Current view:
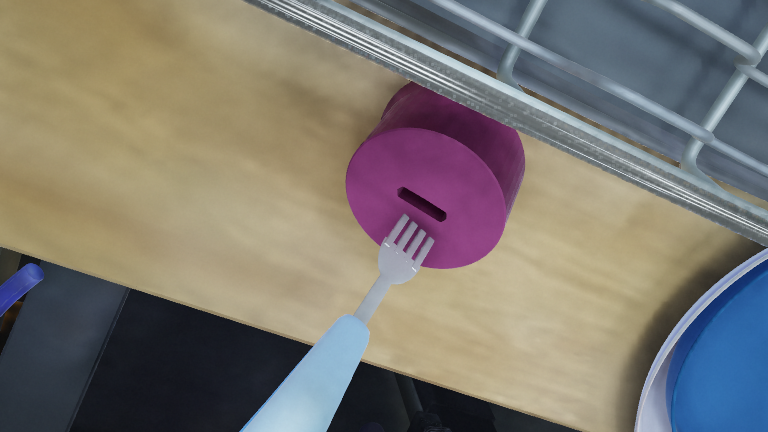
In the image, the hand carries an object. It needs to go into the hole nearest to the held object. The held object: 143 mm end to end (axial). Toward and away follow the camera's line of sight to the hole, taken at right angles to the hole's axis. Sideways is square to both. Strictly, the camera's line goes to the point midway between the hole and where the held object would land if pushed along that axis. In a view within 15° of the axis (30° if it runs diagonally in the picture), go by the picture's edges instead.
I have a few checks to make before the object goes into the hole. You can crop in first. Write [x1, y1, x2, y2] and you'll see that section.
[290, 140, 510, 360]
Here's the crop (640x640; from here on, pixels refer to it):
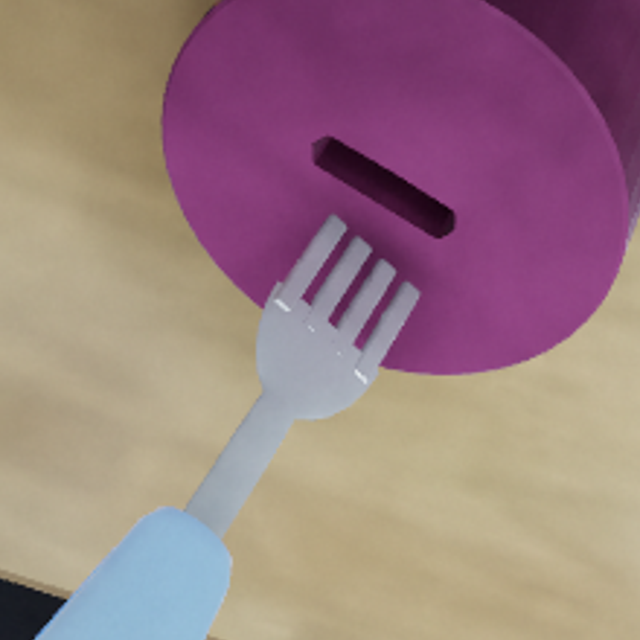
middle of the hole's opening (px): (383, 186)
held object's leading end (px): (375, 253)
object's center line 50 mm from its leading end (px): (218, 503)
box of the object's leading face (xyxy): [327, 210, 423, 296]
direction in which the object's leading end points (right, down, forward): [0.43, -0.60, 0.67]
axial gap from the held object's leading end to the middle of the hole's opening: 2.4 mm
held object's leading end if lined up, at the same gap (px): (377, 196)
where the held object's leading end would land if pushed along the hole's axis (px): (381, 244)
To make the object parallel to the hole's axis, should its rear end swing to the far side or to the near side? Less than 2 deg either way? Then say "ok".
near side
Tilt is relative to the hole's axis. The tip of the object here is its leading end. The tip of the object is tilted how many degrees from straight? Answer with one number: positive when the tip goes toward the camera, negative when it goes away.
+5°
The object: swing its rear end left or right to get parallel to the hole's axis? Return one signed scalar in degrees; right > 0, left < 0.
2
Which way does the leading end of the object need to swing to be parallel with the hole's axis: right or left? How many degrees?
left, 2 deg
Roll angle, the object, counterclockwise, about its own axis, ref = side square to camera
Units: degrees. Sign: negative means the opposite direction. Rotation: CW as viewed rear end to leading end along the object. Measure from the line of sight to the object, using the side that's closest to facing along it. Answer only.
-14
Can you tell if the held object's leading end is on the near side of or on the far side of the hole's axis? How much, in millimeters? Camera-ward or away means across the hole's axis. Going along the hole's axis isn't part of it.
far side, 9.6 mm
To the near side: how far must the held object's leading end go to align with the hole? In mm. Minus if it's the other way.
9.6
